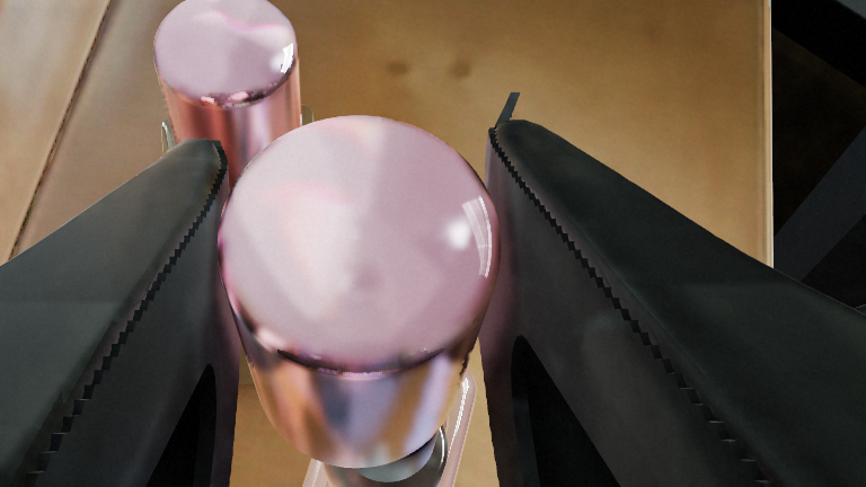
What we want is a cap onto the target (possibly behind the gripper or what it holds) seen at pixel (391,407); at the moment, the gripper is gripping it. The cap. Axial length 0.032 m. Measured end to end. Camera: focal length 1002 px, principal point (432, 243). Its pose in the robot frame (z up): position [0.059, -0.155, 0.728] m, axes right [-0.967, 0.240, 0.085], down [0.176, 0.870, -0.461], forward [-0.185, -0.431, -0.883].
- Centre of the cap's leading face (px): (358, 366)
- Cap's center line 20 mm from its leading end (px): (359, 287)
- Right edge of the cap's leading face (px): (460, 376)
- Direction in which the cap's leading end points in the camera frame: [-0.07, 0.41, 0.91]
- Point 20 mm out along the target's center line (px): (401, 338)
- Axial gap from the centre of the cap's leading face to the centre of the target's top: 18 mm
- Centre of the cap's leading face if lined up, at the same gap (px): (400, 347)
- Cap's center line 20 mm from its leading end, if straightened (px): (363, 272)
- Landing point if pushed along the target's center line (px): (355, 424)

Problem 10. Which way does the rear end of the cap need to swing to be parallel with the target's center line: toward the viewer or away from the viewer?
Away

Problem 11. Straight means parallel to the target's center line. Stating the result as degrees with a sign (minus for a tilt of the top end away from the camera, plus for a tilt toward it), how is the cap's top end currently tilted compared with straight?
+4°

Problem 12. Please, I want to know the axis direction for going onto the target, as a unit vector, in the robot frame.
[0.00, 0.00, -1.00]

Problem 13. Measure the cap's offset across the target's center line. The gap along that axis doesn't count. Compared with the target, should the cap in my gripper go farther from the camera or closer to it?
It should go farther from the camera.

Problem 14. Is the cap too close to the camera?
Yes.

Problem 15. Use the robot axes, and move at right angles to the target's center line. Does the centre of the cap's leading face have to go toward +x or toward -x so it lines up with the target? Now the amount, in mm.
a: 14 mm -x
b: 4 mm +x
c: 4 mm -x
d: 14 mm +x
c

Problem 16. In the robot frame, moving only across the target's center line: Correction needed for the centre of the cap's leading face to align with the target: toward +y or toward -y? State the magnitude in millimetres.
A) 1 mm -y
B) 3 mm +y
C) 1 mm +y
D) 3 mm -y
A

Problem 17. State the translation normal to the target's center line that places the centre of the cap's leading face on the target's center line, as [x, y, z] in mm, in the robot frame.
[-4.2, -1.1, 0.0]

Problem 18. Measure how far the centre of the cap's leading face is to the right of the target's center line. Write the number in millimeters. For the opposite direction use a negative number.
-4

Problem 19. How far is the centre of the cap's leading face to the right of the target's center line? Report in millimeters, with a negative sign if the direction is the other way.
-4

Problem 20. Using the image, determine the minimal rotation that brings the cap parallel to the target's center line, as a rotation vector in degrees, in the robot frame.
[3, -2, 0]
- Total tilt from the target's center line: 4°
